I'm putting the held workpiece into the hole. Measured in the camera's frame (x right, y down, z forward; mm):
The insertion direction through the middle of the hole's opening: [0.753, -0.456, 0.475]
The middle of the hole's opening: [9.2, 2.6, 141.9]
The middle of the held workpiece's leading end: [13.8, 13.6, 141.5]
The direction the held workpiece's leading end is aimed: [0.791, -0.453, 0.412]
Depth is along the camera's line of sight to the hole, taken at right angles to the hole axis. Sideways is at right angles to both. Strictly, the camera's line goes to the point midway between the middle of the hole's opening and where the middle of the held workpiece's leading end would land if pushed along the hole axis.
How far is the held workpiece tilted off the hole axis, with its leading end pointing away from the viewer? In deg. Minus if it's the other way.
-4
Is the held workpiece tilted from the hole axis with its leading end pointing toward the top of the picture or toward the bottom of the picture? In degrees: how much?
down, 2°
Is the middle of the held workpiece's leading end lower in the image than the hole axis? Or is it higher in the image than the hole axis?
lower
